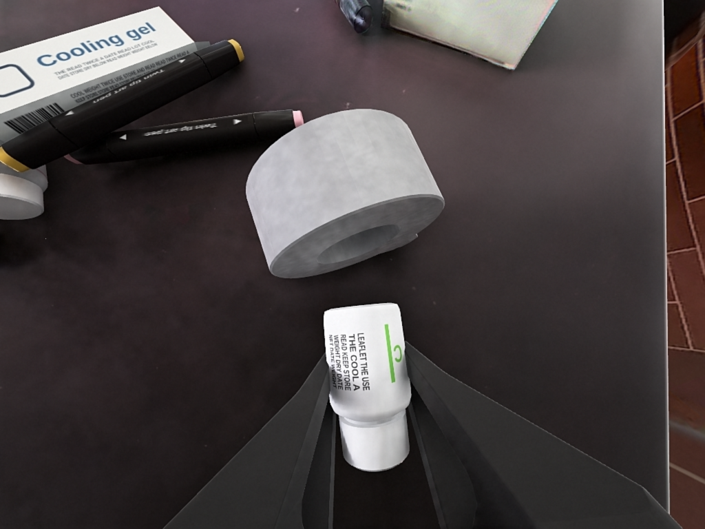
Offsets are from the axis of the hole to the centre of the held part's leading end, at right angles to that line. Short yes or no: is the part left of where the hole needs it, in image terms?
Yes
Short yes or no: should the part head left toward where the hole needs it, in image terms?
No
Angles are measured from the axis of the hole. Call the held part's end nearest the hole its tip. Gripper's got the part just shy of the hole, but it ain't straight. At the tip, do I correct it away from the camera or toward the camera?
Toward
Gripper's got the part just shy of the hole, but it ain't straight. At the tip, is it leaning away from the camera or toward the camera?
Away
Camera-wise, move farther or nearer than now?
Nearer
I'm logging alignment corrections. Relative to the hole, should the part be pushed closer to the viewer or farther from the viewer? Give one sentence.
It should be pushed closer to the viewer.
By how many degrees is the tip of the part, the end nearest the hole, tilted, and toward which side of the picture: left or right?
15° to the right
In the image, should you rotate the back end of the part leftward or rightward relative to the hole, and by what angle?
Rightward, 15°
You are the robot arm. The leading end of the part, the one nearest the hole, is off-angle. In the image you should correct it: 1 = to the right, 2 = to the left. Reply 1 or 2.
2
